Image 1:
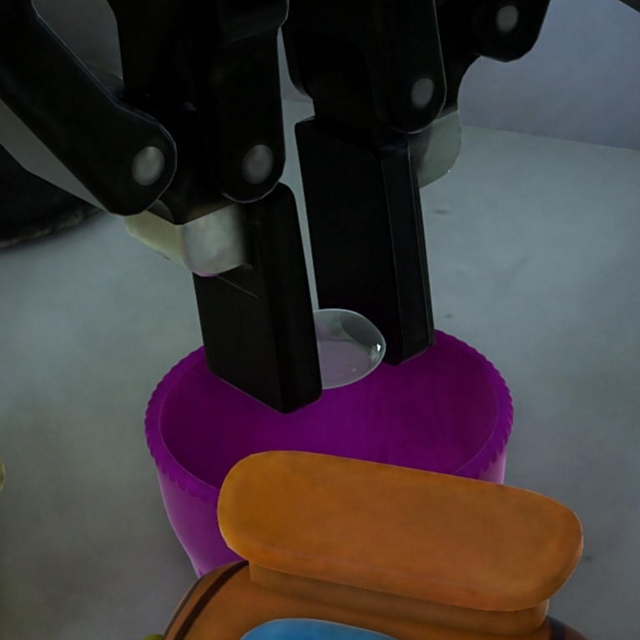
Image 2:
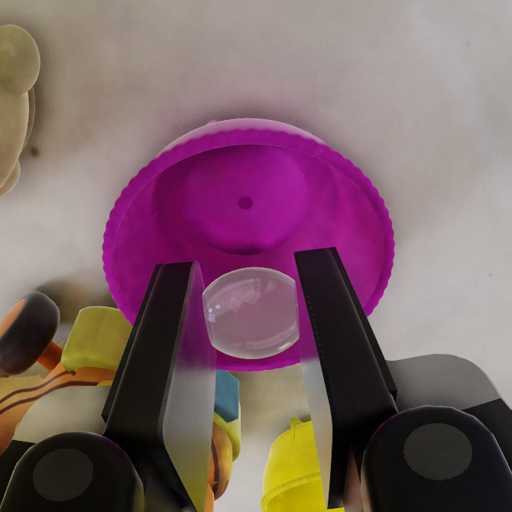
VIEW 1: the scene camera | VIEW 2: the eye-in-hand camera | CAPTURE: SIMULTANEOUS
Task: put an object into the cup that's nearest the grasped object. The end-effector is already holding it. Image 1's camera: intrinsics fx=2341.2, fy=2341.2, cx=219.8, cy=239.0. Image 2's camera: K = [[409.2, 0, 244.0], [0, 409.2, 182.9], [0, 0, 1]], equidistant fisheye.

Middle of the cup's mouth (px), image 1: (327, 406)
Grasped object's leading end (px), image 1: (326, 364)
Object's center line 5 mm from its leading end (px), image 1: (323, 337)
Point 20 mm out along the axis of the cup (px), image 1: (321, 300)
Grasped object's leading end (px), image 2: (253, 306)
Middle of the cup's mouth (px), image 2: (250, 277)
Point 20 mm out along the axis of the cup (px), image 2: (256, 353)
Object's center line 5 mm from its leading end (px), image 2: (253, 324)
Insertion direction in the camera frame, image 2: [-0.03, -0.41, 0.91]
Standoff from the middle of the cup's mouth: 8 mm
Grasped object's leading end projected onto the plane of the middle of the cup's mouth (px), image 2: (250, 279)
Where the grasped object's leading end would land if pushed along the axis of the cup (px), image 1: (329, 407)
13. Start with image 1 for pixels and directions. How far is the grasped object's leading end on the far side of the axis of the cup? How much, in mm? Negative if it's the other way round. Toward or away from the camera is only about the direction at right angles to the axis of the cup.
0
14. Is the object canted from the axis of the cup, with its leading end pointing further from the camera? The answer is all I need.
No
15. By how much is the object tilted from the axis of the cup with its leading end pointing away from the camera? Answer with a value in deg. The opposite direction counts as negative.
-2
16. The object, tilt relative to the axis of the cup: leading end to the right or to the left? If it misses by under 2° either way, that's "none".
Right
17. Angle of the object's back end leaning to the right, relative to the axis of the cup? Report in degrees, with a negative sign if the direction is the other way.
-3
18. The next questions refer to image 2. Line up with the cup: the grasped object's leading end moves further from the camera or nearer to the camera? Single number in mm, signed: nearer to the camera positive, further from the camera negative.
0
